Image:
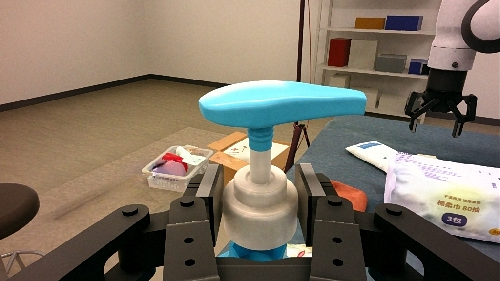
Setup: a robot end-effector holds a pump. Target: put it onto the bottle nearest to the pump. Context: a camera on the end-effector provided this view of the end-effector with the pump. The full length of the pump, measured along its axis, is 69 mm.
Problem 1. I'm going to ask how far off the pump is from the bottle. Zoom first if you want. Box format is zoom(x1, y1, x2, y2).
zoom(160, 1, 440, 281)
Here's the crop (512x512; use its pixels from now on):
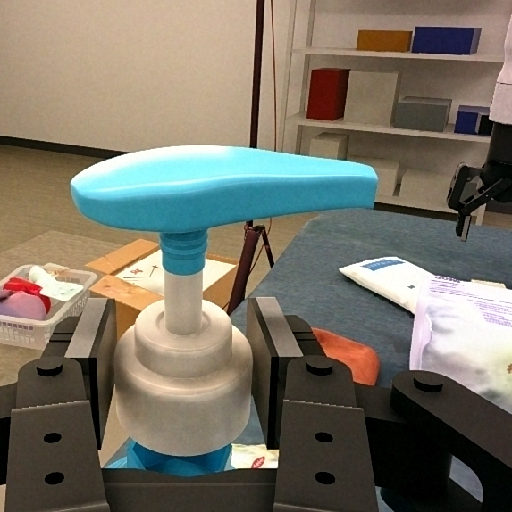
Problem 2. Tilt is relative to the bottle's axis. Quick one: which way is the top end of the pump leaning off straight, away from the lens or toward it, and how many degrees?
Toward the lens, 7°
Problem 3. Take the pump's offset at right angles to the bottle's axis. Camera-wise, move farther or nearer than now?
Farther
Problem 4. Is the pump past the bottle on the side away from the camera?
No
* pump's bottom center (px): (183, 404)
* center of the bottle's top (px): (180, 447)
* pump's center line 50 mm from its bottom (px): (183, 238)
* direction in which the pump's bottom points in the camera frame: [0.01, 0.87, 0.48]
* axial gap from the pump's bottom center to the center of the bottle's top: 17.8 mm
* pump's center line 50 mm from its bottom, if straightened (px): (189, 227)
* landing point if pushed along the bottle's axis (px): (181, 457)
